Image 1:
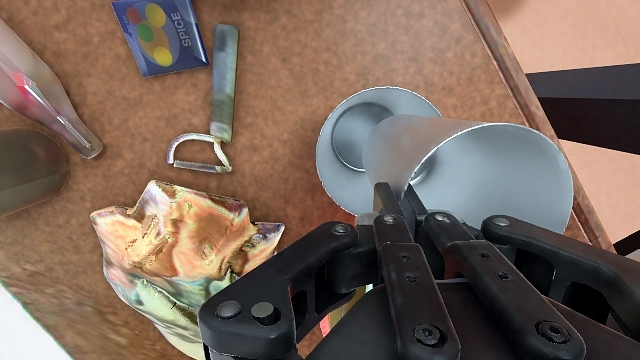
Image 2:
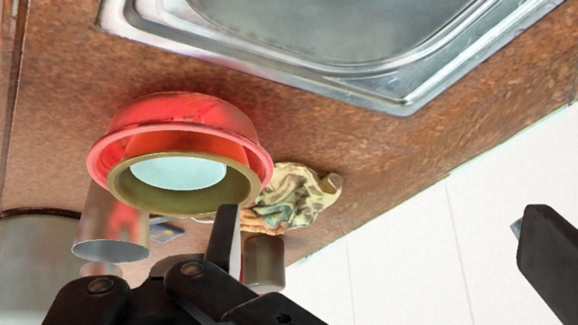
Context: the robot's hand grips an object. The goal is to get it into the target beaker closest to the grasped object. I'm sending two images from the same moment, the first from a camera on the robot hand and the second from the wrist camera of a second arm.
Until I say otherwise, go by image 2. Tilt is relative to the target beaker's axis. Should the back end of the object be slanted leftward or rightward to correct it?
It should be slanted rightward.

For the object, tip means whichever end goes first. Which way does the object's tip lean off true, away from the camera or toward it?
Away

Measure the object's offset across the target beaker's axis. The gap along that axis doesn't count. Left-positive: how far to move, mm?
-10 mm

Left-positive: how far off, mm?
10 mm
